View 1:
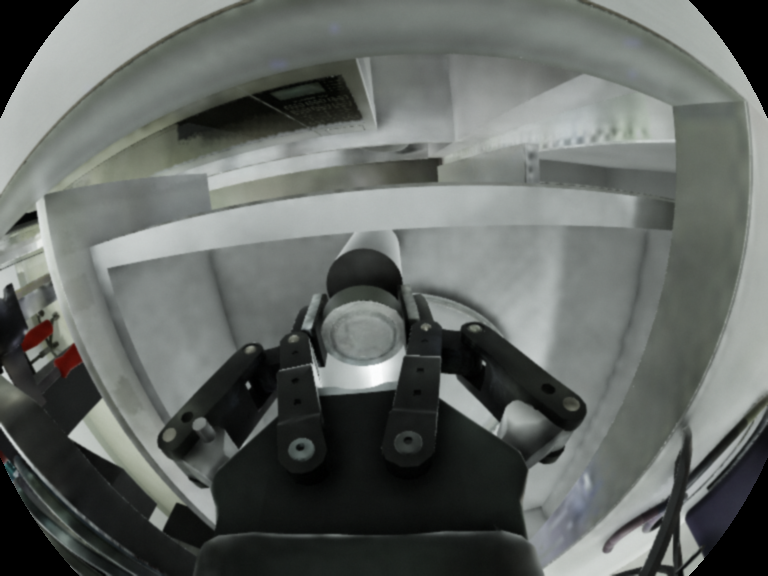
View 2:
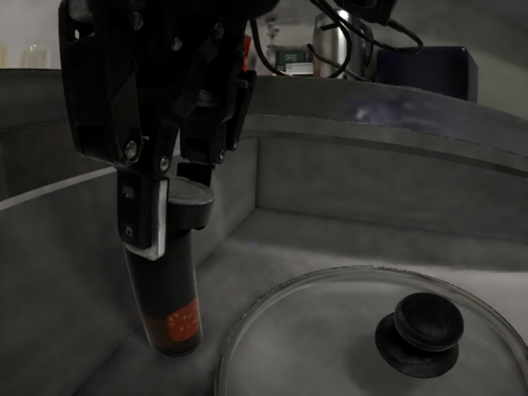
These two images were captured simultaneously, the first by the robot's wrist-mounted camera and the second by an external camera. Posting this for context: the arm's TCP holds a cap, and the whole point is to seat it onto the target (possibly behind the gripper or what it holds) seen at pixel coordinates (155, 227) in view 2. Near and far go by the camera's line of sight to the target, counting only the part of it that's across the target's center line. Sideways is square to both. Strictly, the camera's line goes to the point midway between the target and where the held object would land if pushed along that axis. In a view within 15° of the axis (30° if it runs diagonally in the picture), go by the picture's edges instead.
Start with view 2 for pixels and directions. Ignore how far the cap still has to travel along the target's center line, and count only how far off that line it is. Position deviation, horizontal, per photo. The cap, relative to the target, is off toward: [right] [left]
Right
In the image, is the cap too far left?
No
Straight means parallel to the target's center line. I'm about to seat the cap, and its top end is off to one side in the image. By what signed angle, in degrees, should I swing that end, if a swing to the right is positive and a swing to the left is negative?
-13°
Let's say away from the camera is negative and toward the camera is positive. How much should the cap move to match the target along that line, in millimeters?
-8.9 mm
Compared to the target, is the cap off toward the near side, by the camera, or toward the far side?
Toward the near side, 8.9 mm.
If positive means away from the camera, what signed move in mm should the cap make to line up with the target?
+8.9 mm
